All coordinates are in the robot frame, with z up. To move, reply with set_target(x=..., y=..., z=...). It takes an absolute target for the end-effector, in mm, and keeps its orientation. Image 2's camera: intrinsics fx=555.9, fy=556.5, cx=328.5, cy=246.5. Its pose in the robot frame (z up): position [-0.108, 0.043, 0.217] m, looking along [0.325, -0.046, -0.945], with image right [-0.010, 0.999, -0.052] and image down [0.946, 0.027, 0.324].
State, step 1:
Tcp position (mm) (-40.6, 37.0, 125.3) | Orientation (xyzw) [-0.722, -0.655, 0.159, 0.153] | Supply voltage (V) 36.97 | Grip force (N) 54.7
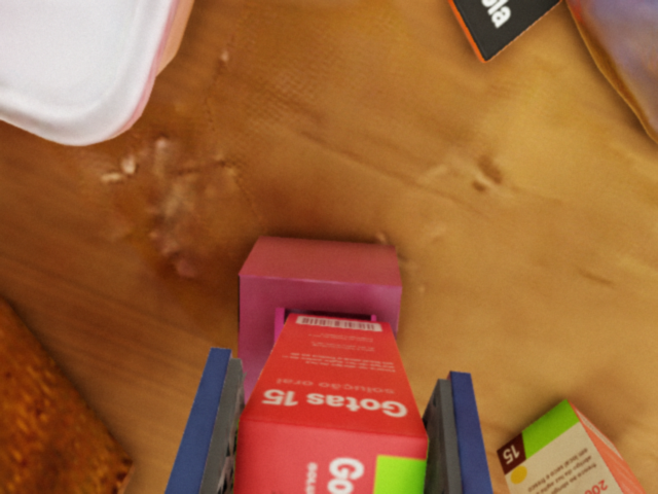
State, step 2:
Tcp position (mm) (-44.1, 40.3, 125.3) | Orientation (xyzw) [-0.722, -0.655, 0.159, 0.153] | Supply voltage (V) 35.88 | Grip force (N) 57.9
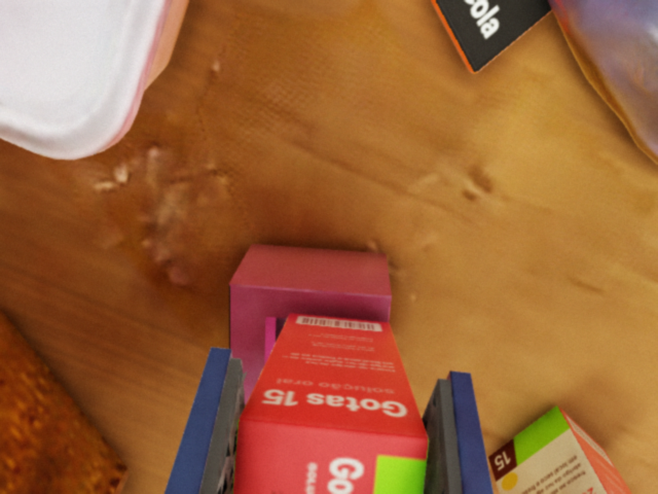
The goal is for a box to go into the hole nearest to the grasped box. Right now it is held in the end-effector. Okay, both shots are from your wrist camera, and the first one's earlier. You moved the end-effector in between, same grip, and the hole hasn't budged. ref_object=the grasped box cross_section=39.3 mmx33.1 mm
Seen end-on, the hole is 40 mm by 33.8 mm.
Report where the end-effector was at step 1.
(-40.6, 37.0, 125.3)

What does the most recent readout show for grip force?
57.9 N
